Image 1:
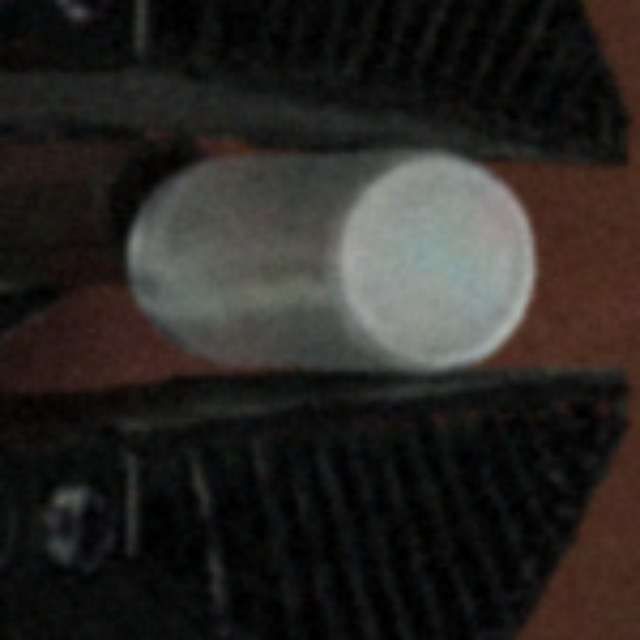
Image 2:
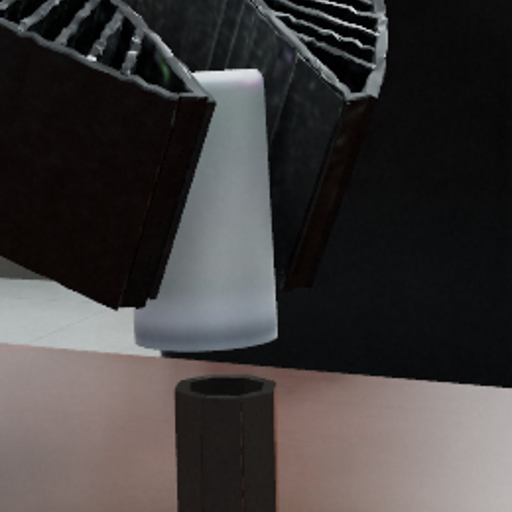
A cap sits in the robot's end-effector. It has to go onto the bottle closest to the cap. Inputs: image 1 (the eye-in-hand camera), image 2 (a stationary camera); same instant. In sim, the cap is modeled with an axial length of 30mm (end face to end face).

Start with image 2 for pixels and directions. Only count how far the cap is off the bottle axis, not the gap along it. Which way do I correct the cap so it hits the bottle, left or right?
right
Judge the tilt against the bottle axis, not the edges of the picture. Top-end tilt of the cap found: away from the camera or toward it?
The top end is tilted 2° away from the camera.
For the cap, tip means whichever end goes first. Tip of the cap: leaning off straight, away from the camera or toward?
Toward
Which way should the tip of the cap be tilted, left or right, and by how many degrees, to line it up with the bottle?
Left, 2 degrees
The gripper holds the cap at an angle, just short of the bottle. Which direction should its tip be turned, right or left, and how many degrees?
Left, 2 degrees
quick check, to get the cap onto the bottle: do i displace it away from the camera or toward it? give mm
away from the camera, 4.0 mm
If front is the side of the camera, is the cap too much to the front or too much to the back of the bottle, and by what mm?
Too much to the front, 4.0 mm.
